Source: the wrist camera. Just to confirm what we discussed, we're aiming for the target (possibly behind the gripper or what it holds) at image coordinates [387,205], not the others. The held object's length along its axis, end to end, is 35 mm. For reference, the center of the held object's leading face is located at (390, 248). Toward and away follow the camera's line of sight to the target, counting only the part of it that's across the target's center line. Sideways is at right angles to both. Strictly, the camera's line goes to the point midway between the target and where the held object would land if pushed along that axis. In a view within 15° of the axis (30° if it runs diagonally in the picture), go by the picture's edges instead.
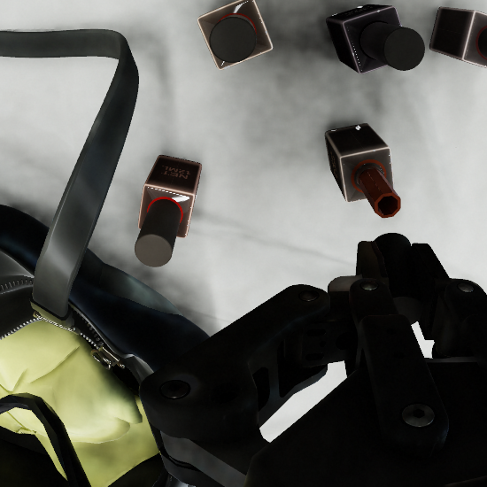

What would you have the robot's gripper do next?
Tilt the held object's tail end 12.7° right, pivoting on its leading end. Move the held object 8.3 mm right and 5.6 mm closer to the camera. Then push it straight on.
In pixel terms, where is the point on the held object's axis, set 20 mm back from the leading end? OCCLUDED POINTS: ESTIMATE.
(395, 283)
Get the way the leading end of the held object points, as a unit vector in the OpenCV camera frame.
[0.04, -0.62, 0.78]
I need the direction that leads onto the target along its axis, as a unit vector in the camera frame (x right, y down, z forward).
[-0.13, -0.50, 0.86]
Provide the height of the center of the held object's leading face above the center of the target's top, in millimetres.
20.0
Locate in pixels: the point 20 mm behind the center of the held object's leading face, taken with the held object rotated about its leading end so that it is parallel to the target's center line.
(406, 277)
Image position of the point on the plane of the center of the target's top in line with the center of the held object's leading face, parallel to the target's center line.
(377, 224)
